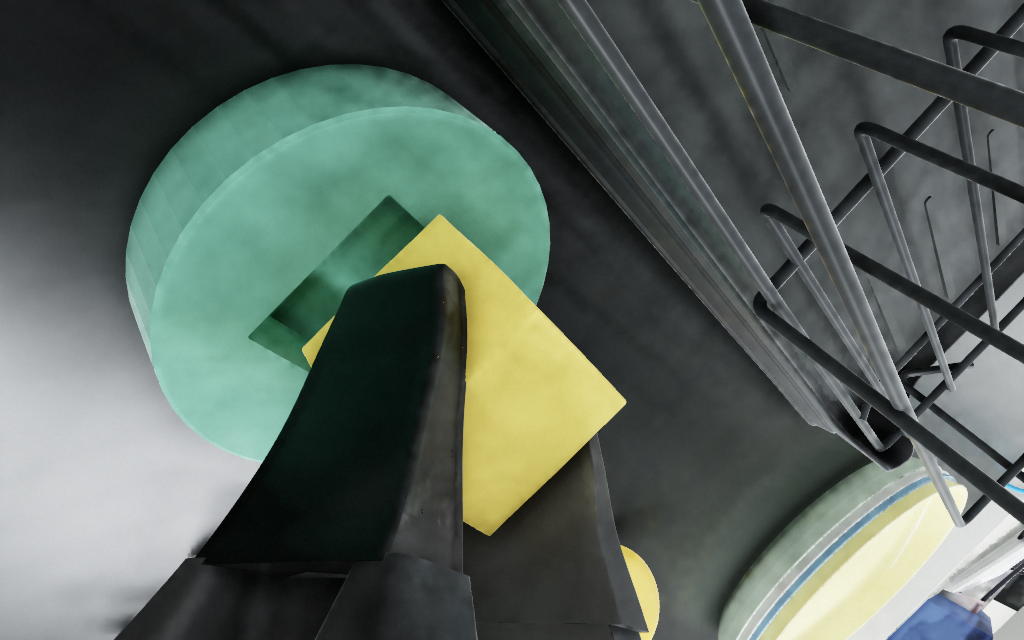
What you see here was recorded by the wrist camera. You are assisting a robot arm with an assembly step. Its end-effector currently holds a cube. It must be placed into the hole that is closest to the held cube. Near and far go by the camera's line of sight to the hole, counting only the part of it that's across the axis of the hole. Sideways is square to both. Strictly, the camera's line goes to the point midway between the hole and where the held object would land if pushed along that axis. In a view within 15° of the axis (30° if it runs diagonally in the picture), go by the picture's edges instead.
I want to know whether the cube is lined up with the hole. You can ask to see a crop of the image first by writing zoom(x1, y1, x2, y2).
zoom(30, 30, 600, 600)
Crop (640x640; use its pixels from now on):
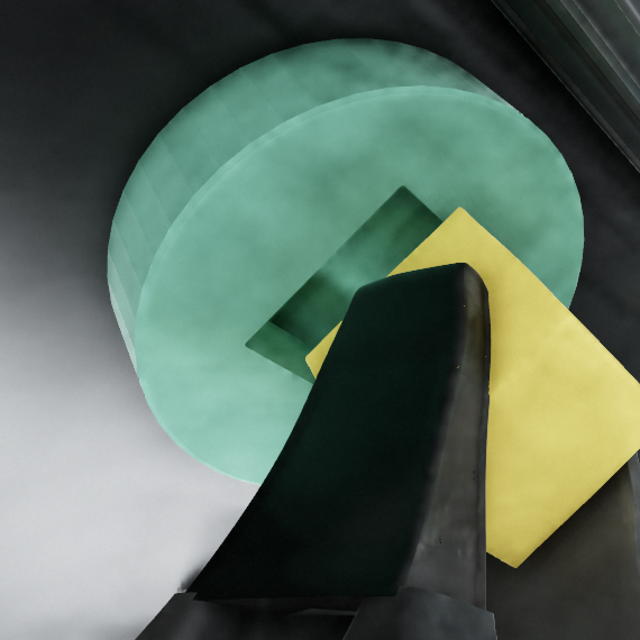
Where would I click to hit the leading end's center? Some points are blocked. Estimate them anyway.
(442, 331)
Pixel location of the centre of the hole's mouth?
(390, 314)
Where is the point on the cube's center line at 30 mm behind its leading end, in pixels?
(529, 438)
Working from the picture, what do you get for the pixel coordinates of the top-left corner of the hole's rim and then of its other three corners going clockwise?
(401, 183), (514, 288), (381, 422), (243, 345)
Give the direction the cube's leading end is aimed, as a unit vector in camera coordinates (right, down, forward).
[-0.51, -0.52, 0.68]
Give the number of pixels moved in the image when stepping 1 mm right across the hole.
5.8
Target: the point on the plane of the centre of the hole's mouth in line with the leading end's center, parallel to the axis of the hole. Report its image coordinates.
(422, 307)
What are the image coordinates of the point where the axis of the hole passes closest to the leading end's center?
(409, 339)
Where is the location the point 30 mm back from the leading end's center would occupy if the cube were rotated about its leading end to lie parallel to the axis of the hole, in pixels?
(532, 445)
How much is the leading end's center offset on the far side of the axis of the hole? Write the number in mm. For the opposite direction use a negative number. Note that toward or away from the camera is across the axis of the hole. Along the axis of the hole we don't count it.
3
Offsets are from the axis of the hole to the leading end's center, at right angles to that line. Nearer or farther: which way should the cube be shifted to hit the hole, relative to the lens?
Nearer
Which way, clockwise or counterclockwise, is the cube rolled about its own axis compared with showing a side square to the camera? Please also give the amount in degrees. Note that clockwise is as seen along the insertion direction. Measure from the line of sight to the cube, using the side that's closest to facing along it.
counterclockwise, 8°
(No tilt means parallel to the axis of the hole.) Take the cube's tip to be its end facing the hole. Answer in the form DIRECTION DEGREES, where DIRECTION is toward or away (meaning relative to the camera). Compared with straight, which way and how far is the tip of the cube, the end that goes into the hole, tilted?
away 3
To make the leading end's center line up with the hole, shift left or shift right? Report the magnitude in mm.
left, 5 mm
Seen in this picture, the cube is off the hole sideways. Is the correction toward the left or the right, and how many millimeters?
Toward the left, 5 mm
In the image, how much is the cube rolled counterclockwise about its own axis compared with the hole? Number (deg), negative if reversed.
-1
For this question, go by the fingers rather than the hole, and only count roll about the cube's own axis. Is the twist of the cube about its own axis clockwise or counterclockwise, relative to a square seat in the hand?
clockwise
